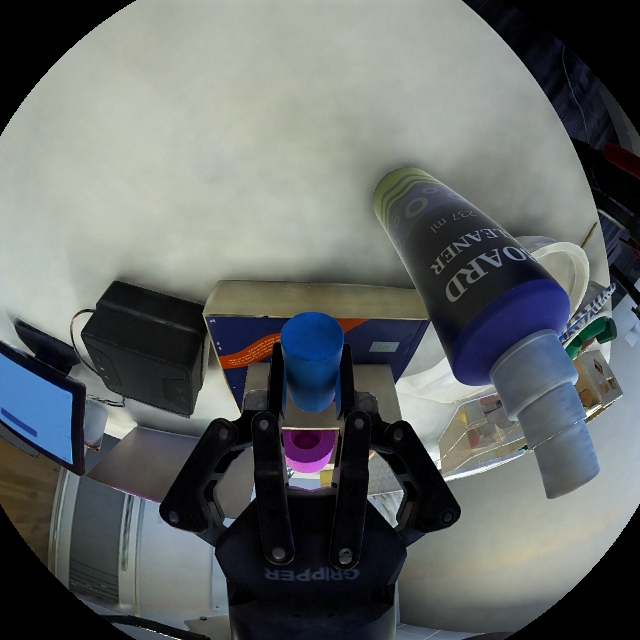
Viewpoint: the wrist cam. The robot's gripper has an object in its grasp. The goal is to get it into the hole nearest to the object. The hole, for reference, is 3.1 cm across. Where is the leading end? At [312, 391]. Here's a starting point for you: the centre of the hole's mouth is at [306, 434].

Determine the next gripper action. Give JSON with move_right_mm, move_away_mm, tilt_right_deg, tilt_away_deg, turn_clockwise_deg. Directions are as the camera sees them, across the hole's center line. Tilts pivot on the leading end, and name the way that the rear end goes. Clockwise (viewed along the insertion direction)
{"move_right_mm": -5.7, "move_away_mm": 4.9, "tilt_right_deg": 1, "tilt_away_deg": 3, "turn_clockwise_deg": 0}
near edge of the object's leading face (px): [313, 412]
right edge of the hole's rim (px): [321, 434]
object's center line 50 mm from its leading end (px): [311, 346]
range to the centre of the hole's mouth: 26.2 cm
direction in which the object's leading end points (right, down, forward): [-0.02, 0.66, 0.75]

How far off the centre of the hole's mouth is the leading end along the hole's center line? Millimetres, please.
Unclear from this far: roughly 83 to 110 mm. A closer look would help.
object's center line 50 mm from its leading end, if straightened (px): [313, 342]
